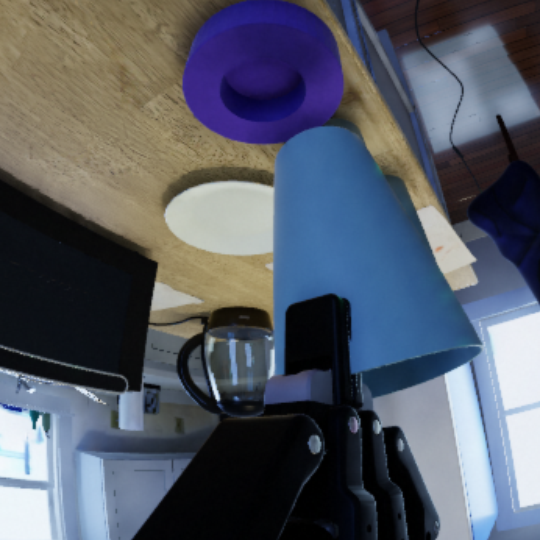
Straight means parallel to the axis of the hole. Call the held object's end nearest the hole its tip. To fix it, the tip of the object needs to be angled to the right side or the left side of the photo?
It needs to be angled to the right side.

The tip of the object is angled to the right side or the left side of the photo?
It is angled to the left side.

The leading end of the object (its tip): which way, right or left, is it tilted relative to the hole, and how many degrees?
Left, 7°

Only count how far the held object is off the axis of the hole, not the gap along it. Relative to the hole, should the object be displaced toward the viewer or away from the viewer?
Away from the viewer

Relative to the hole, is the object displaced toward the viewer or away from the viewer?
Toward the viewer

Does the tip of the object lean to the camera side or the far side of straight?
It leans to the far side, by 5°.

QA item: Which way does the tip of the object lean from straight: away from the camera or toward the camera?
The tip leans 5° away from the camera.

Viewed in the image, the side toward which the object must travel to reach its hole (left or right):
Left
